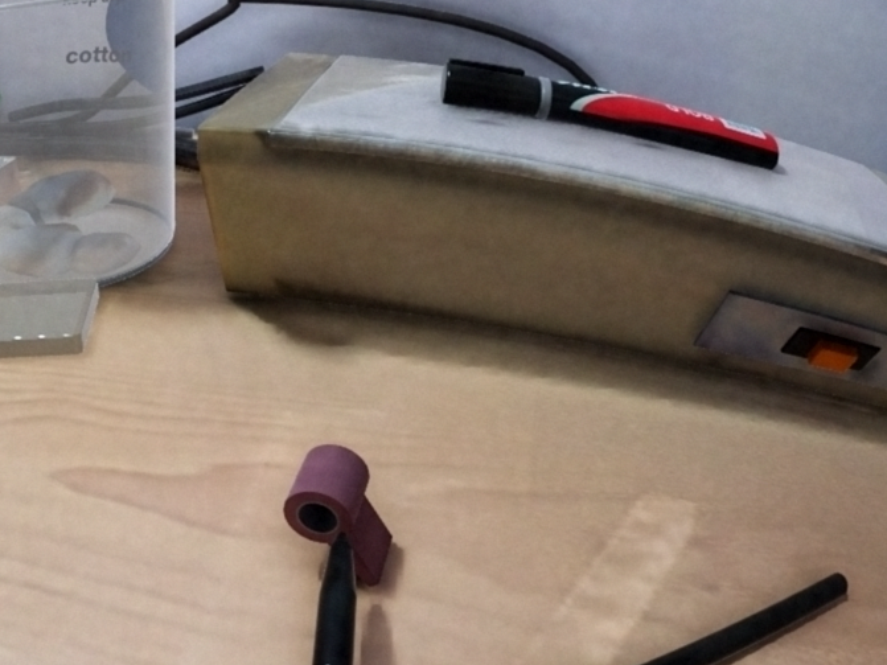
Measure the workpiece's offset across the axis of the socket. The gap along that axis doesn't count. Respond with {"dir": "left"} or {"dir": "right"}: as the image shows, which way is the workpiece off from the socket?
{"dir": "right"}
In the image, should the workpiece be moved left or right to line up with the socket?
Left
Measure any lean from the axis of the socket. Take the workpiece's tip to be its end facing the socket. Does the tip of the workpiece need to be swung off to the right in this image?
Yes.
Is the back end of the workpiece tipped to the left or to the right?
right
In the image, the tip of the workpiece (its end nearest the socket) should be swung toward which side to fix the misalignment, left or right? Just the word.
right
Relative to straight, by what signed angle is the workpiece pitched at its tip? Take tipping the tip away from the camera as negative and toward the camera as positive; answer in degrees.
-6°
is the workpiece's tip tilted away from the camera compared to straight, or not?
yes
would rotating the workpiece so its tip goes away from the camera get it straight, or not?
no
